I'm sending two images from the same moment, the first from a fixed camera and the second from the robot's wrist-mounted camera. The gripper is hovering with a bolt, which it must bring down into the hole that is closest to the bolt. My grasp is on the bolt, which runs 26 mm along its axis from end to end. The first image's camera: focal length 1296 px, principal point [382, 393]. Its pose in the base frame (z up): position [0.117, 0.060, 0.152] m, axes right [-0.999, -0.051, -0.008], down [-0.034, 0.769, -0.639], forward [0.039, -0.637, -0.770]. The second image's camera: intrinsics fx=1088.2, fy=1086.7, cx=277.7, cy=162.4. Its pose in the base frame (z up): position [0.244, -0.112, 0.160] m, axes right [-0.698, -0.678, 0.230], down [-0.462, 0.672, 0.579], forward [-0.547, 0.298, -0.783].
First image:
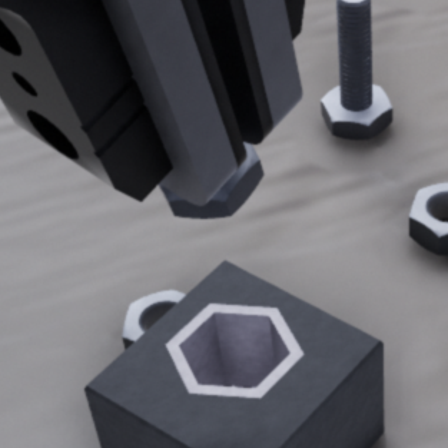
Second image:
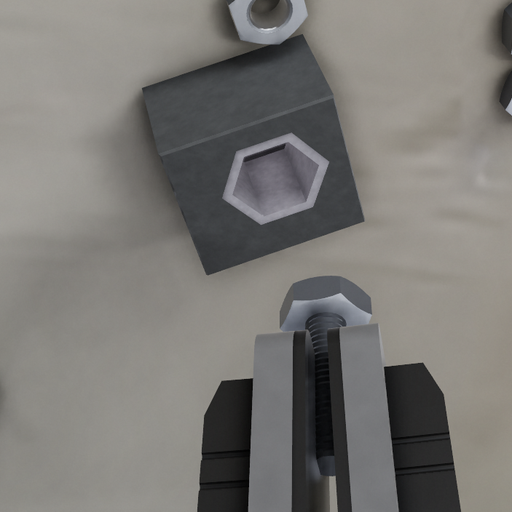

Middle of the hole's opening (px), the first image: [234, 349]
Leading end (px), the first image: [209, 177]
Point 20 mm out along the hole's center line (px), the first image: [219, 242]
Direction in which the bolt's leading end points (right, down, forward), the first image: [0.09, 0.42, 0.90]
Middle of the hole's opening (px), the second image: [275, 180]
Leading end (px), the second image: [324, 301]
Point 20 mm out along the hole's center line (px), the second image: [305, 257]
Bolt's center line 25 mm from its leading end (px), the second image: [331, 455]
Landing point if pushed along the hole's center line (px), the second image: [276, 178]
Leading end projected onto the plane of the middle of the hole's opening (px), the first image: [234, 347]
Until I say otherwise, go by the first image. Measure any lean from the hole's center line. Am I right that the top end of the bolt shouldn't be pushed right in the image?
No
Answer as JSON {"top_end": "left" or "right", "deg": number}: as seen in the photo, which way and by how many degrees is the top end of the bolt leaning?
{"top_end": "left", "deg": 7}
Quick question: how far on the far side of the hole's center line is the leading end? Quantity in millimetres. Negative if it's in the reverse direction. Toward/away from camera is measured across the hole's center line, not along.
0.4
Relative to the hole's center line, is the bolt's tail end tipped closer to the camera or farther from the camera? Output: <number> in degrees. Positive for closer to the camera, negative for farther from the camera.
13
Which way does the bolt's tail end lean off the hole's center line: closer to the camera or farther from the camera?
Closer
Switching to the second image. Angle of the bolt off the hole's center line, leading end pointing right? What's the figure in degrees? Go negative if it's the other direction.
15
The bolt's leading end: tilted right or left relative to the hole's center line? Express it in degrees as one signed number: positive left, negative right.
-15
